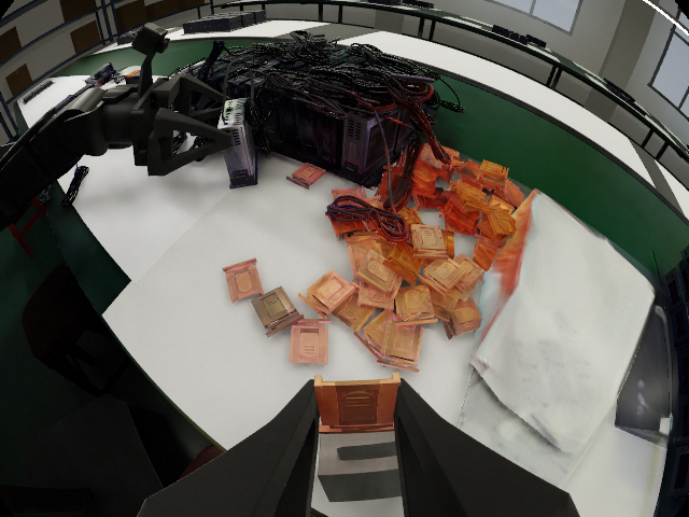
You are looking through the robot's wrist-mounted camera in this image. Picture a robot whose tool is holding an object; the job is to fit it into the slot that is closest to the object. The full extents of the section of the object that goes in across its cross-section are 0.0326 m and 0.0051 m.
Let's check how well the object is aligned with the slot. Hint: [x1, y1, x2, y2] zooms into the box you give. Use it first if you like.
[260, 337, 440, 517]
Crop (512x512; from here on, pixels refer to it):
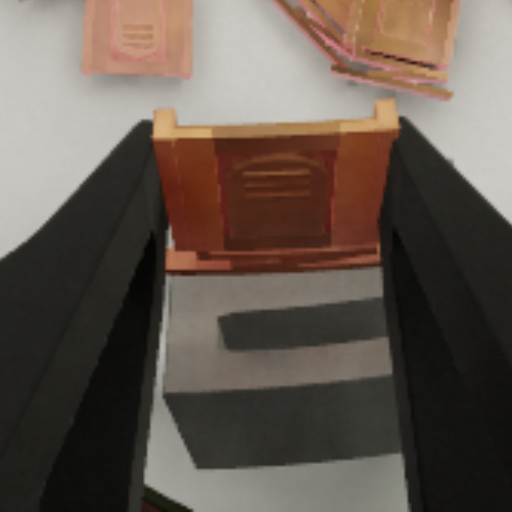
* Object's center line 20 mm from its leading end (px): (276, 193)
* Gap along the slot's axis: 16.0 mm
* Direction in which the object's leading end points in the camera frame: [0.04, 0.88, 0.47]
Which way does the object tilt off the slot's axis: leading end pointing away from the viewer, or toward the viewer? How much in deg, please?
Away, 10°
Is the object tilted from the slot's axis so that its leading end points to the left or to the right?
Left
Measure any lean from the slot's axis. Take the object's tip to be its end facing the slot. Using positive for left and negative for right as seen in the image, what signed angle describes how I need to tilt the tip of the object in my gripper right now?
-5°
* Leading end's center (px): (277, 262)
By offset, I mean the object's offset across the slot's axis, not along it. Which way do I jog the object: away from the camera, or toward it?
toward
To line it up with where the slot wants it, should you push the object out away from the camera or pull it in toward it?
Pull in
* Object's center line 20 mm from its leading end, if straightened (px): (262, 175)
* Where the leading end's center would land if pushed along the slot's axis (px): (287, 318)
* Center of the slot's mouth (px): (328, 323)
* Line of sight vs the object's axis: 28°
